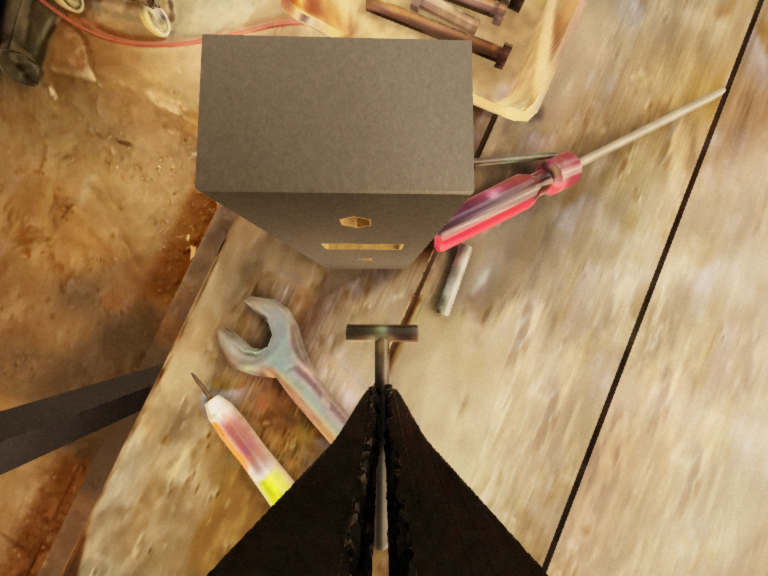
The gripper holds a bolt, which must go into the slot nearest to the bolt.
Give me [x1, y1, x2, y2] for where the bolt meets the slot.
[120, 150, 540, 570]
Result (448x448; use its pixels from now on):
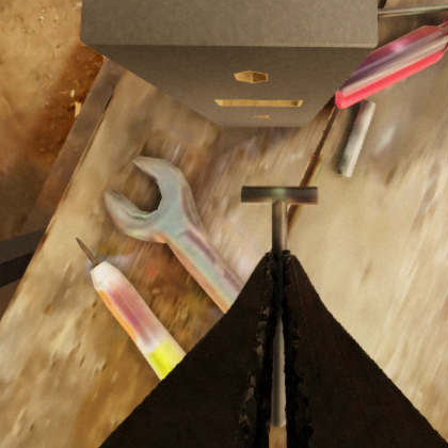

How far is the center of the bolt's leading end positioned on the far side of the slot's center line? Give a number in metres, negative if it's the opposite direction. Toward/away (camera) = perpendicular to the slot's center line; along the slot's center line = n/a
-0.0026

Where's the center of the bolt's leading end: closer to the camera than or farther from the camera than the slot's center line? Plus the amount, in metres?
0.0026 m closer

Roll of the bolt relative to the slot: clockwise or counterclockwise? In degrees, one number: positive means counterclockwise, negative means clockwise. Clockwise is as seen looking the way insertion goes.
1

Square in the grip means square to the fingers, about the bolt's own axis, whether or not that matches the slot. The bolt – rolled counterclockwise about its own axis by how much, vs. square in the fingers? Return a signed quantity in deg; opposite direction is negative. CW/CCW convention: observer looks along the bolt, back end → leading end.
0
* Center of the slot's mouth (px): [259, 103]
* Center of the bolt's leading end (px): [279, 186]
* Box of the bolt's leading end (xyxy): [241, 185, 318, 186]
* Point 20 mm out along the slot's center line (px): [259, 154]
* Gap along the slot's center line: 0.0319 m
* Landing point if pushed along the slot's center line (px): [280, 102]
